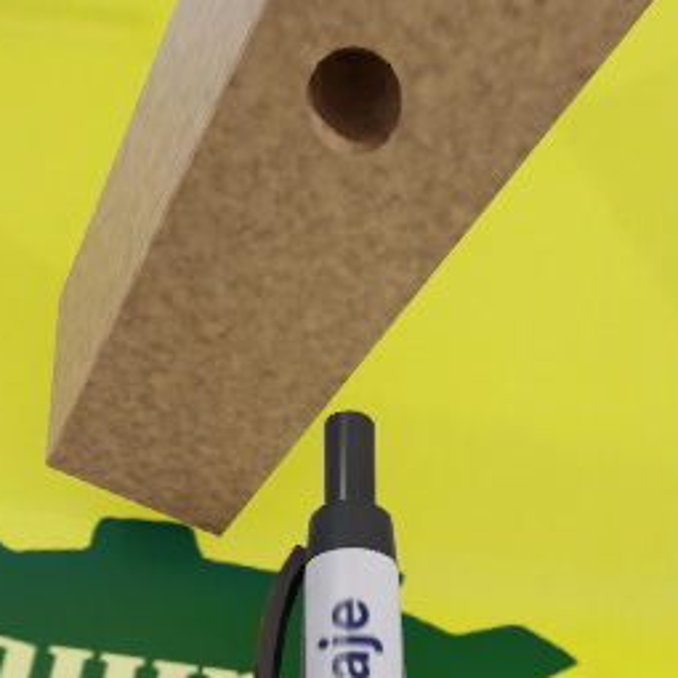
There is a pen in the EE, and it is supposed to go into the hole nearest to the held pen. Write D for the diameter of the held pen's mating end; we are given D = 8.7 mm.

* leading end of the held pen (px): [349, 427]
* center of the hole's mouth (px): [353, 103]
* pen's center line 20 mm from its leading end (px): [352, 621]
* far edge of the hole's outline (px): [353, 156]
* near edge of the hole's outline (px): [354, 45]
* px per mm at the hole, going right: 10.3
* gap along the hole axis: 28.8 mm
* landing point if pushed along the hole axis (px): [349, 196]
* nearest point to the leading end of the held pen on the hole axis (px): [353, 351]
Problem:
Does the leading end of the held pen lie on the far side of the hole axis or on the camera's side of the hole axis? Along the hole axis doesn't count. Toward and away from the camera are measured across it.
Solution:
far side
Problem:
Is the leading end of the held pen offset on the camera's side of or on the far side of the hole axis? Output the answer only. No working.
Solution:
far side
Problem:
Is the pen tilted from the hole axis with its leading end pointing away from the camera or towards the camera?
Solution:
towards
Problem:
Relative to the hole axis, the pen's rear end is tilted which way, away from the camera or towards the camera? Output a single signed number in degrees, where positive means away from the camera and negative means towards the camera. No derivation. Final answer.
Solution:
8
